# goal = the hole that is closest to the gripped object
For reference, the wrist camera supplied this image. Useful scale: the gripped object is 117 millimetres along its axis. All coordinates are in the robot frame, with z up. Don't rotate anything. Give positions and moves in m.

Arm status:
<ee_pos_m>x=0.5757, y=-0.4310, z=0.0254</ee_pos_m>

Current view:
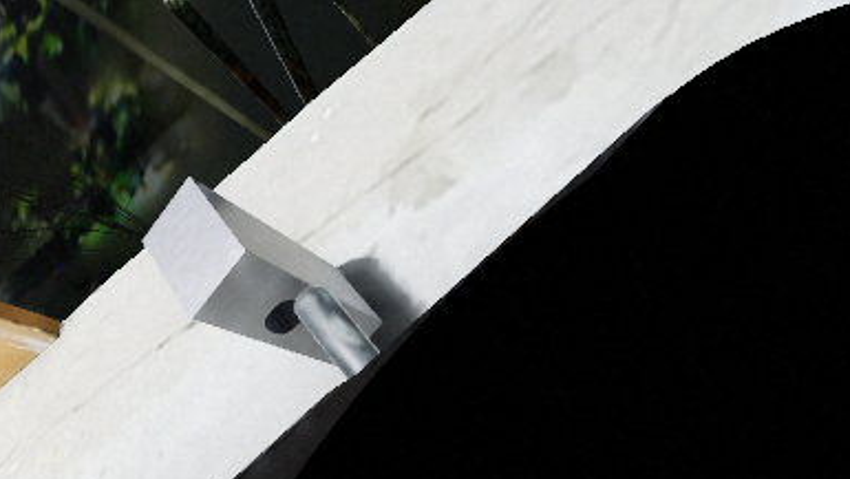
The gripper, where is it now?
x=0.5757, y=-0.4310, z=0.0254

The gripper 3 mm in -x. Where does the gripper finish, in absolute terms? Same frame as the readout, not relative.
x=0.5727, y=-0.4310, z=0.0254
